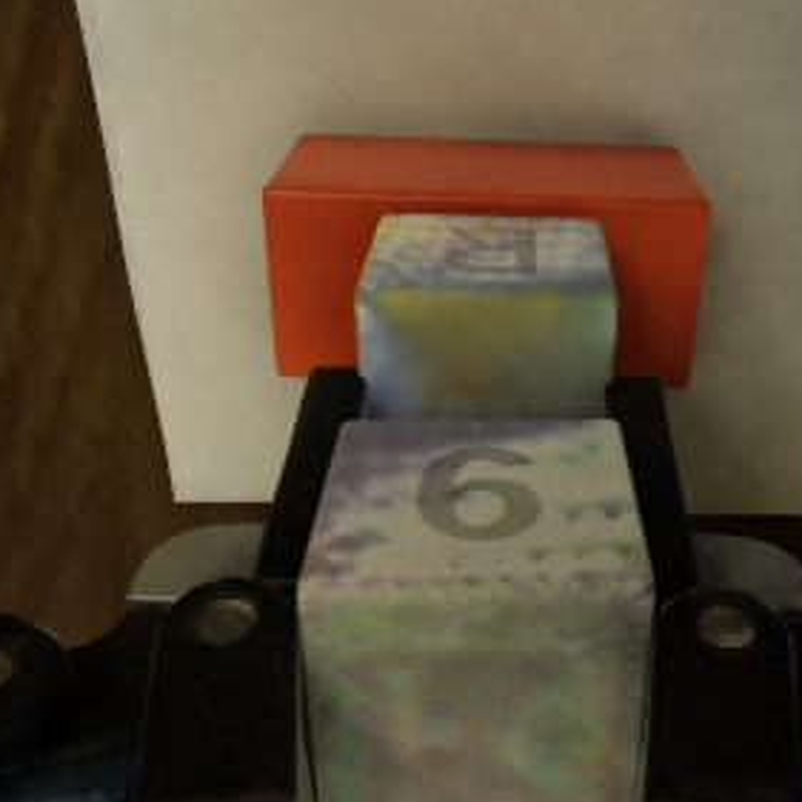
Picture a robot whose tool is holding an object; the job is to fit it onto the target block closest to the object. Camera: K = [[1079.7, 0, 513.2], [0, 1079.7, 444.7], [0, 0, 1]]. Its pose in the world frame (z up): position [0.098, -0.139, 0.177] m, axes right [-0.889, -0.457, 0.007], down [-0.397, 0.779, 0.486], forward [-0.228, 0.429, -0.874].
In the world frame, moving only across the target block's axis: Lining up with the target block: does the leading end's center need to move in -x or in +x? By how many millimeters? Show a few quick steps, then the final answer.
Move right ≈ 0.0 mm, along [-0.91, -0.42, 0.00]
Move away from the camera ≈ -9.4 mm, along [-0.42, 0.91, 0.00]
x: 0.0 × -0.91 + -9.4 × -0.42 = 3.9 mm
Final answer: +x, 3.9 mm

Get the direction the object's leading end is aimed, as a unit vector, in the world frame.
[0.00, 0.01, -1.00]

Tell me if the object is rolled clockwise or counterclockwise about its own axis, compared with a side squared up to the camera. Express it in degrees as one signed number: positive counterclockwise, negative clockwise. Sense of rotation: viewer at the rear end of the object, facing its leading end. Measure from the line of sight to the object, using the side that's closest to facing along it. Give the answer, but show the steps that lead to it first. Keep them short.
Across its leading end, its midline runs from (348, 533) to (612, 534)
Square to the camera, that would run from (348, 531) to (612, 536)
So it's rolled about 1° counterclockwise
Final answer: 1

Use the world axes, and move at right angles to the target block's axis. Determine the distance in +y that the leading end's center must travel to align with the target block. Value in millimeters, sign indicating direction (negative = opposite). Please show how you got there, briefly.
Move right ≈ 0.0 mm, along [-0.91, -0.42, 0.00]
Move away from the camera ≈ -9.4 mm, along [-0.42, 0.91, 0.00]
y: 0.0 × -0.42 + -9.4 × 0.91 = -8.6 mm
Final answer: -8.6

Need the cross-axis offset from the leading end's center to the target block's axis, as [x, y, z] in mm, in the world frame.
[3.9, -8.5, 0.0]

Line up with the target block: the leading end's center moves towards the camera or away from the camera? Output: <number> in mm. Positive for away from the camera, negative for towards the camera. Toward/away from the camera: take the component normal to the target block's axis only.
-9.4

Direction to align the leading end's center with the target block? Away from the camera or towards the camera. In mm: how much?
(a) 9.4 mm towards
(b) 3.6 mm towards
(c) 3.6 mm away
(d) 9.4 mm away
a
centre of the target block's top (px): (485, 412)
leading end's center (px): (480, 533)
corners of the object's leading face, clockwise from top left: (340, 414), (620, 416), (605, 638), (356, 638)
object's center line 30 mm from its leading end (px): (476, 722)
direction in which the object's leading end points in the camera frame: [-0.01, -0.48, 0.88]
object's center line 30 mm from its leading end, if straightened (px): (474, 724)
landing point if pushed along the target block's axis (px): (482, 480)
